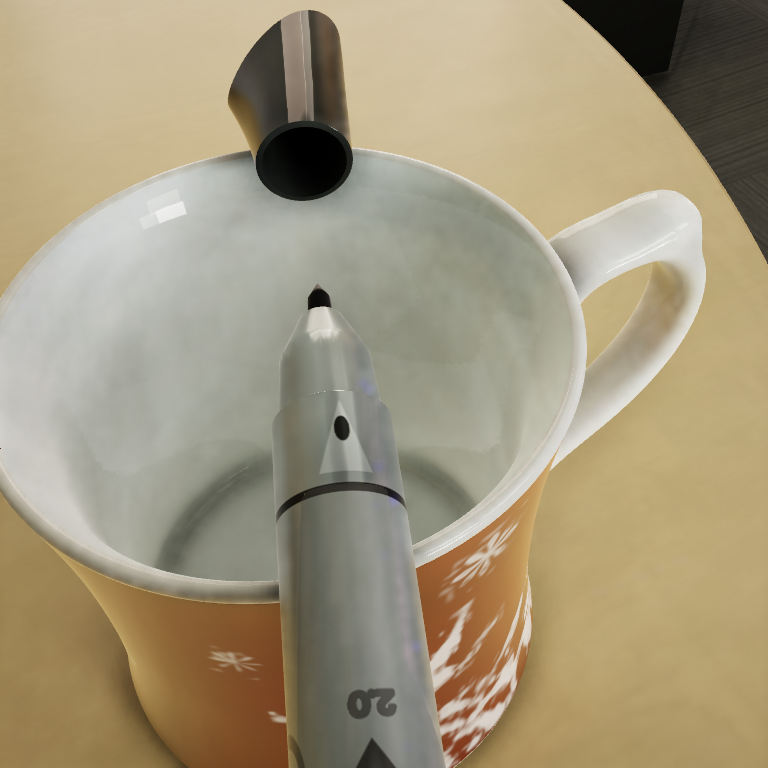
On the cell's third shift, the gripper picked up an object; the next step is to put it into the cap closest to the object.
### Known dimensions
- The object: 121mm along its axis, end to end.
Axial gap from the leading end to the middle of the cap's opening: 32.6 mm
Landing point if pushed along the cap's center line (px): (302, 145)
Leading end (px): (317, 283)
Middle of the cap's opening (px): (304, 162)
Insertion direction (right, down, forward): [-0.12, -0.76, 0.64]
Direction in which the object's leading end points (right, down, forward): [-0.12, -0.80, 0.59]
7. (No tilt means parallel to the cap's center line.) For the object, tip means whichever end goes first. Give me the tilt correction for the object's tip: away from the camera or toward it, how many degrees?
Away from the camera, 3.9°
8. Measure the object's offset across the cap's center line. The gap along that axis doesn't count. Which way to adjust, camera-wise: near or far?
Far.
